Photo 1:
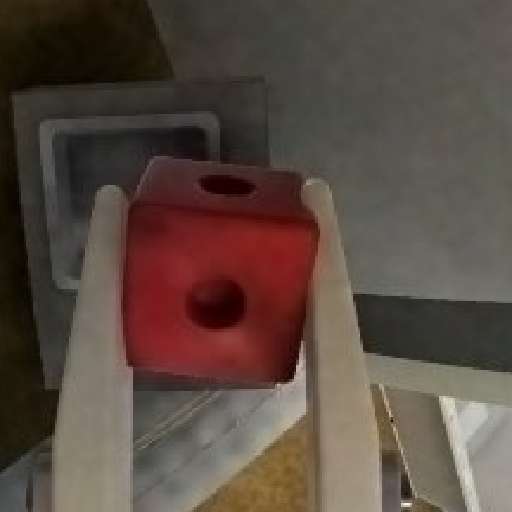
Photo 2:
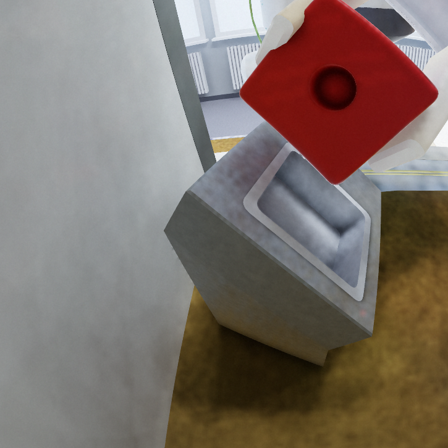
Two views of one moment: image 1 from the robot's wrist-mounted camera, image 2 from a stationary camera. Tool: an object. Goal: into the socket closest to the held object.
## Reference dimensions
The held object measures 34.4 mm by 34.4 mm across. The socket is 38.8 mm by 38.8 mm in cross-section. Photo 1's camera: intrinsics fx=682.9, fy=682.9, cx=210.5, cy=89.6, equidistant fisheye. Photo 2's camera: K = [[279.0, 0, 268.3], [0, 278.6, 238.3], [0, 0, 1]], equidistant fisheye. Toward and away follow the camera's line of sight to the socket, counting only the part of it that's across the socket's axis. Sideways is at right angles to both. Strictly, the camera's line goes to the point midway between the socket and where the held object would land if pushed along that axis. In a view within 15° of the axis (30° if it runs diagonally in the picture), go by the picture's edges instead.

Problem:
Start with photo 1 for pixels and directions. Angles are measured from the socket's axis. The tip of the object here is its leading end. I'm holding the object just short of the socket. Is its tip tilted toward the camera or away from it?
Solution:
Toward the camera.

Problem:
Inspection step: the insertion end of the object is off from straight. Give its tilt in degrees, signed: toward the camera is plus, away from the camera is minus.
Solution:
5°

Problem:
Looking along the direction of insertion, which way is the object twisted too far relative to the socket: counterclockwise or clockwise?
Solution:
clockwise

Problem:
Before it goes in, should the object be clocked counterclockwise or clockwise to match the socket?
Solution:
counterclockwise

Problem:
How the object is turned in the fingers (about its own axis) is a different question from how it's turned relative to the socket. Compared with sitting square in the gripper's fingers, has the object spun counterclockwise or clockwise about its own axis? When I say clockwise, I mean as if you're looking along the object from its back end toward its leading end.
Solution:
clockwise

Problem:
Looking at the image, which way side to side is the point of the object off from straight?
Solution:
Left

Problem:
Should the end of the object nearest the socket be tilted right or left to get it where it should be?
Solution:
right
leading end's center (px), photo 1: (220, 233)
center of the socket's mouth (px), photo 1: (132, 205)
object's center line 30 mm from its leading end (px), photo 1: (215, 293)
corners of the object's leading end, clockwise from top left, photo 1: (151, 153), (304, 170), (284, 306), (140, 290)
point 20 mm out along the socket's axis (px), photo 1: (118, 227)
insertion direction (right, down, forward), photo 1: [0.04, -0.08, 1.00]
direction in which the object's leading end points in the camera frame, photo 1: [0.04, -0.17, 0.98]
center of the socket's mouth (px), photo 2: (322, 211)
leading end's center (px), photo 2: (302, 130)
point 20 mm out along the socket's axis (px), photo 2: (368, 174)
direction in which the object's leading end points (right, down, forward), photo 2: [-0.59, 0.53, 0.61]
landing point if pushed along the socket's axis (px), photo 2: (274, 161)
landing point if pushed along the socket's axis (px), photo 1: (221, 216)

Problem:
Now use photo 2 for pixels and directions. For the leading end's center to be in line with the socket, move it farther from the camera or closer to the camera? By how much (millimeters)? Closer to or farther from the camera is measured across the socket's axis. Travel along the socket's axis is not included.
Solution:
farther, 0.5 mm

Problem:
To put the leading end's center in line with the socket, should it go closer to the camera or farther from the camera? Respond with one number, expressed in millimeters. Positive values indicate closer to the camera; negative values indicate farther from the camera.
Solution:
-0.5
